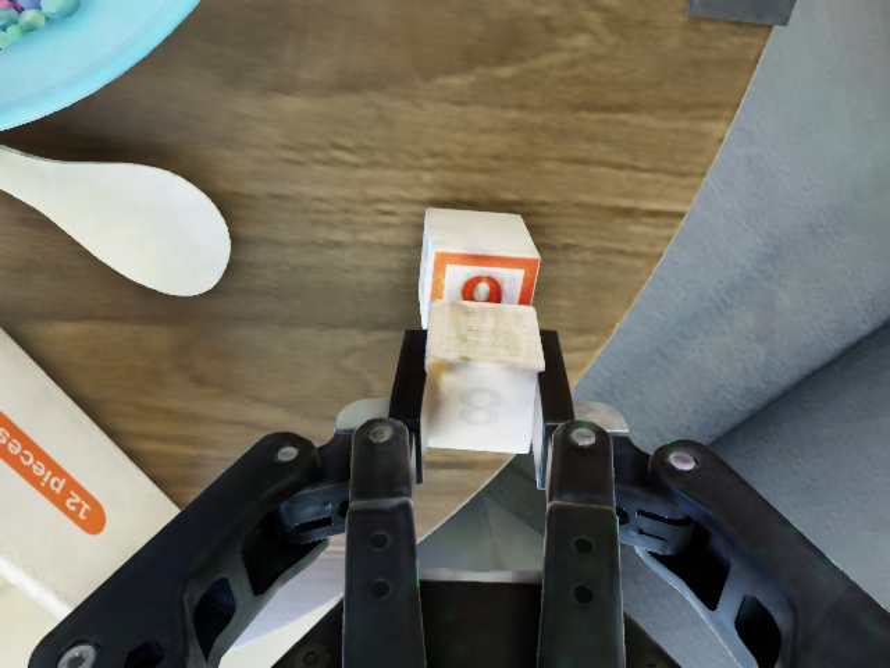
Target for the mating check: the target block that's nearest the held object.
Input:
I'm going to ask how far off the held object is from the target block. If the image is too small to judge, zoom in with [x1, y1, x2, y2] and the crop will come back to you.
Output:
[370, 180, 620, 430]
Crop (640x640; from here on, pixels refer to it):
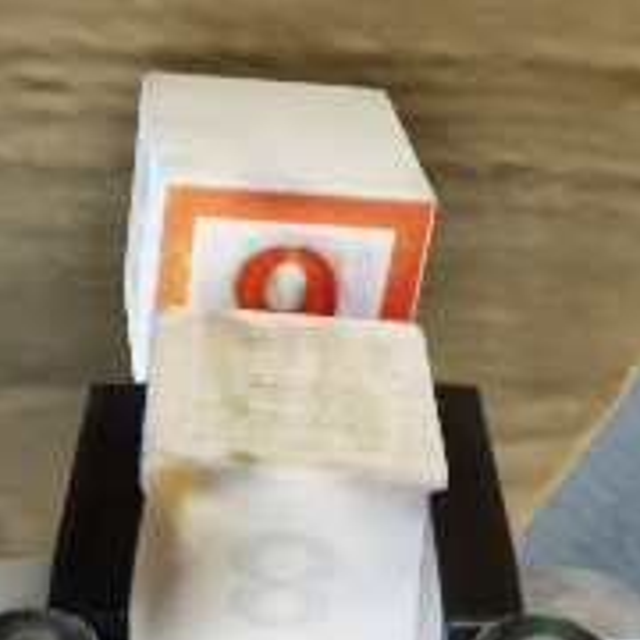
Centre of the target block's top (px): [283, 311]
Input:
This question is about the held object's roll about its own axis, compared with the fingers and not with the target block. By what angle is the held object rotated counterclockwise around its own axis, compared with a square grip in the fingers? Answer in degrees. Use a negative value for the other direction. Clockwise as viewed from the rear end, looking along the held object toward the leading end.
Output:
-5
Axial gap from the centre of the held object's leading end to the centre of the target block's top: 3.3 mm
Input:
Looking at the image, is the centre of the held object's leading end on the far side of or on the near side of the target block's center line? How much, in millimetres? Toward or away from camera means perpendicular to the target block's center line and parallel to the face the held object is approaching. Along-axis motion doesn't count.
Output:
Far side, 11.5 mm
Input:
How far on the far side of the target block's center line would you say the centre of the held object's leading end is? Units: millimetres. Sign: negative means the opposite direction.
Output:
11.5
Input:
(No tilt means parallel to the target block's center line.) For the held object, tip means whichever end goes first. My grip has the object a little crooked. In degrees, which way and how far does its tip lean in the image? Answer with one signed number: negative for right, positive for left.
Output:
-6°
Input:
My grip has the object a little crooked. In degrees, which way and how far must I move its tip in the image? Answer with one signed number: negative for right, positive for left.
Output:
6°
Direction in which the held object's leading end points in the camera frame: [0.03, -0.55, 0.83]
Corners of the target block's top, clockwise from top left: [160, 178], [441, 196], [393, 431], [135, 419]
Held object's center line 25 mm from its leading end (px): [278, 563]
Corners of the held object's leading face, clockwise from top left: [156, 298], [423, 319], [387, 531], [141, 512]
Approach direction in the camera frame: [-0.07, -0.54, 0.84]
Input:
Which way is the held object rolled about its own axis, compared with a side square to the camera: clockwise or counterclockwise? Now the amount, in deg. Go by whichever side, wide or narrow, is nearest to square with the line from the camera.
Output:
Clockwise, 6°
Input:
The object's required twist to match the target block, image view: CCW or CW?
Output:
CW
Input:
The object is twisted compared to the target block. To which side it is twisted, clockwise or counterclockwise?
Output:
Counterclockwise
